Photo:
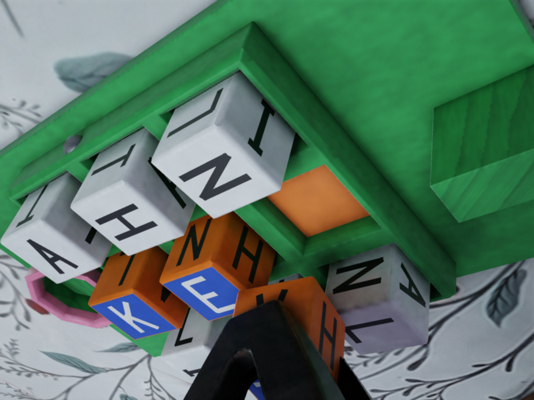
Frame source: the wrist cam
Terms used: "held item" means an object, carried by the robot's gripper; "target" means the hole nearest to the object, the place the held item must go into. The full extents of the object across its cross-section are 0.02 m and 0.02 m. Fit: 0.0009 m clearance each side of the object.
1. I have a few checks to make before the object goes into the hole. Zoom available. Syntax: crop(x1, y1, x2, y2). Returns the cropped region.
crop(170, 90, 480, 400)
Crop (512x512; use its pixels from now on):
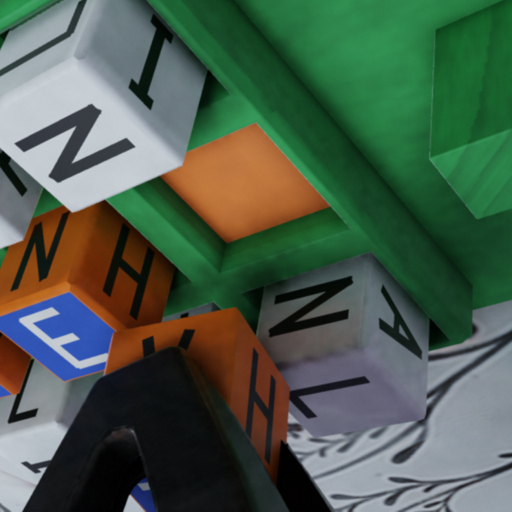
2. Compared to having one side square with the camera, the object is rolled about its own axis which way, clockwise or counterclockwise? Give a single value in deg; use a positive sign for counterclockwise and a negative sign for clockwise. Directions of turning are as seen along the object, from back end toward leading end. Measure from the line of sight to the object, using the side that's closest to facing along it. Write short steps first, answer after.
Across its leading end, its midline runs from (141, 368) to (266, 345)
Square to the camera, that would run from (133, 347) to (271, 367)
So it's rolled about 30° counterclockwise
So: 30
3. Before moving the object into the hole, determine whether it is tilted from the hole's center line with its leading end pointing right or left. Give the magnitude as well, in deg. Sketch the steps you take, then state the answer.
Leading end at (202, 357)
10 mm back along its center line: (194, 416)
If it were straight, that would be at (189, 417)
The difference has a component of 4.2 px right
At about 7.28 px/mm, that's 4.2 / 7.28 = 0.6 mm
Its back end leans asin(0.6 / 10) = 3° that way, so its leading end points left
So: left, 3 deg
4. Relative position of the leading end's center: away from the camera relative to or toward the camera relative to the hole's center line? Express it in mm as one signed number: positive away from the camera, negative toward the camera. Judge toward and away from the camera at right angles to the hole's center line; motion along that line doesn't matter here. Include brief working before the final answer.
Leading end at (202, 357), hole at (236, 204)
Gap along the axis ≈ 17.7 mm
Pushed straight in, it lands at (222, 262)
Its miss has a component of 60.0 px away from the camera
Scale that way ≈ 4.25 px/mm
Offset = 60.0 / 4.25 = 14.1 mm
So: 14.1
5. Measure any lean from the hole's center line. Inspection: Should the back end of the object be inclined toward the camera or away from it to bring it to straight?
The back end should be inclined 4° away from the camera.
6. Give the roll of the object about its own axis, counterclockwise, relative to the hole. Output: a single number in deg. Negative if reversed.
-12
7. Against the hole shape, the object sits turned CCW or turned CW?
CW
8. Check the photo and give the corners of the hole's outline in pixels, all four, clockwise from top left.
(125, 180), (255, 124), (349, 229), (220, 272)
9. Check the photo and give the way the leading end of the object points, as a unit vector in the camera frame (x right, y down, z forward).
[0.14, -0.69, 0.71]
